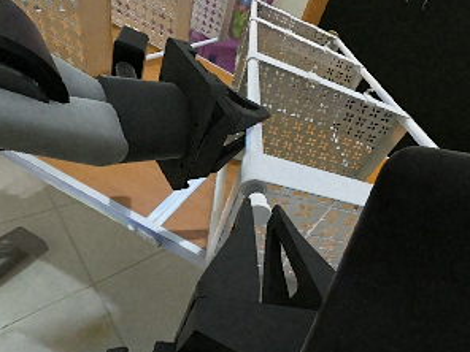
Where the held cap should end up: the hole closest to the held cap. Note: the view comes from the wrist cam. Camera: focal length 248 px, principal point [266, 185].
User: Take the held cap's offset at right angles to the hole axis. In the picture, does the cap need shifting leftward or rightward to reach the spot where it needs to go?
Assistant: It needs shifting leftward.

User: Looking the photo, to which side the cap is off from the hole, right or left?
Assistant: Right

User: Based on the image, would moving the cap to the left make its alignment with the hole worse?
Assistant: No
